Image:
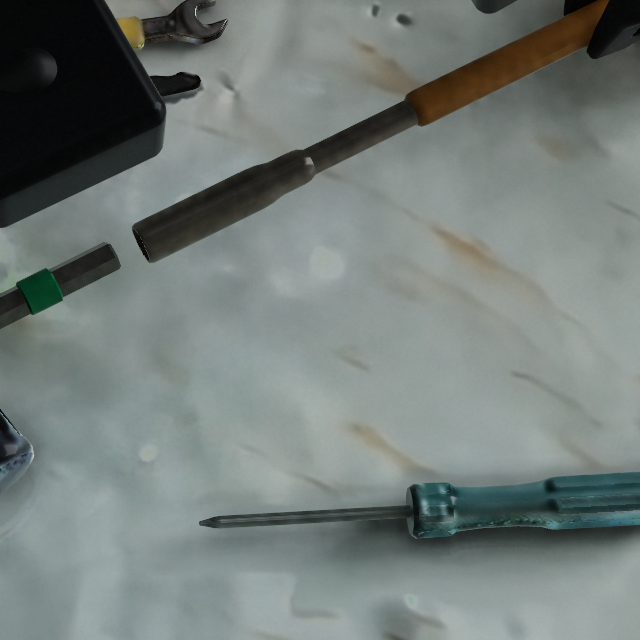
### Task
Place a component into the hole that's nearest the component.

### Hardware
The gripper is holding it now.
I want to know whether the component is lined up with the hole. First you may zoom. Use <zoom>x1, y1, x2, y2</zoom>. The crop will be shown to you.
<zoom>0, 130, 190, 320</zoom>
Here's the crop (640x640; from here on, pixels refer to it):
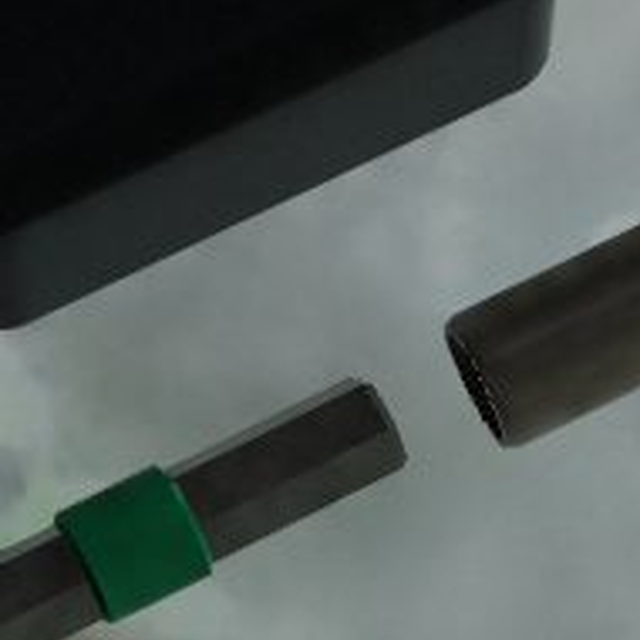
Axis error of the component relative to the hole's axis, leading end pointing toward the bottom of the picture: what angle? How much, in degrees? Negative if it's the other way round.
0
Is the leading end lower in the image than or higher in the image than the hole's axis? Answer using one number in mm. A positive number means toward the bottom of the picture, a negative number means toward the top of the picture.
-1.0
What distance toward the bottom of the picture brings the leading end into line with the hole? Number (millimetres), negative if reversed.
+1.0
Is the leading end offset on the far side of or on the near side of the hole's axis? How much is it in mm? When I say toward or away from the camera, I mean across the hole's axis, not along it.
Far side, 5.8 mm
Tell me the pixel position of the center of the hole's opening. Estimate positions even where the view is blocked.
[475, 387]
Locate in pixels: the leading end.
[385, 418]
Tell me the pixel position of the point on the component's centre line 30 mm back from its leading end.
[62, 579]
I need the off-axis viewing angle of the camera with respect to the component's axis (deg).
82°
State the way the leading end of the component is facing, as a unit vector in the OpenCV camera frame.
[0.86, -0.45, 0.23]
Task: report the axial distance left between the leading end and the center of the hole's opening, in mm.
7.2 mm
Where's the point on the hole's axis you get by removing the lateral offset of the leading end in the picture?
[397, 425]
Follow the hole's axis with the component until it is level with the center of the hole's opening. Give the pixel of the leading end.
[461, 380]
